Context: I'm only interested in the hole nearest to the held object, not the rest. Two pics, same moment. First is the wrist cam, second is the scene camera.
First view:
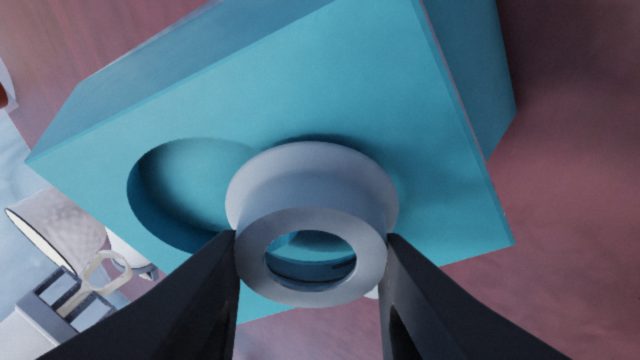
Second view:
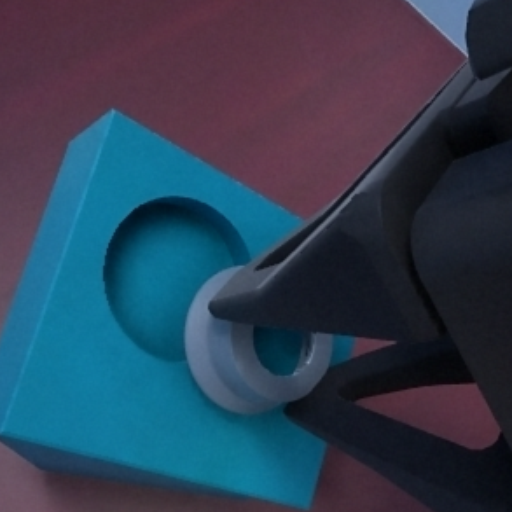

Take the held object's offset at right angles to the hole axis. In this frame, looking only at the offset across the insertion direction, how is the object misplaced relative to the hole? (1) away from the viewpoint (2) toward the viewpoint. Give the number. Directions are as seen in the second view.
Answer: 1
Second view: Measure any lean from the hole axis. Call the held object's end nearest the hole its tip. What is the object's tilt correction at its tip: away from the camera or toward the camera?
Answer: The tip needs 2.4° away from the camera.
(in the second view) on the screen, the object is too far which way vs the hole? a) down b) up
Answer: a
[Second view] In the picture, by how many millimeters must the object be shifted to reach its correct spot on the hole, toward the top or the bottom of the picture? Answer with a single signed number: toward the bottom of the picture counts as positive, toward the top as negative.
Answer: -16.2 mm
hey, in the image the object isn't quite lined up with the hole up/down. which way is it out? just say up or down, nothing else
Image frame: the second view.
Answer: down
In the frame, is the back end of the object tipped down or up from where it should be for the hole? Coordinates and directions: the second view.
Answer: up
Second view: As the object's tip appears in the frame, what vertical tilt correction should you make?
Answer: Tip tilted up
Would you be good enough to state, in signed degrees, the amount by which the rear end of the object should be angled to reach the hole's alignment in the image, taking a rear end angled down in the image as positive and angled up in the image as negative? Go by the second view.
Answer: +1.9°
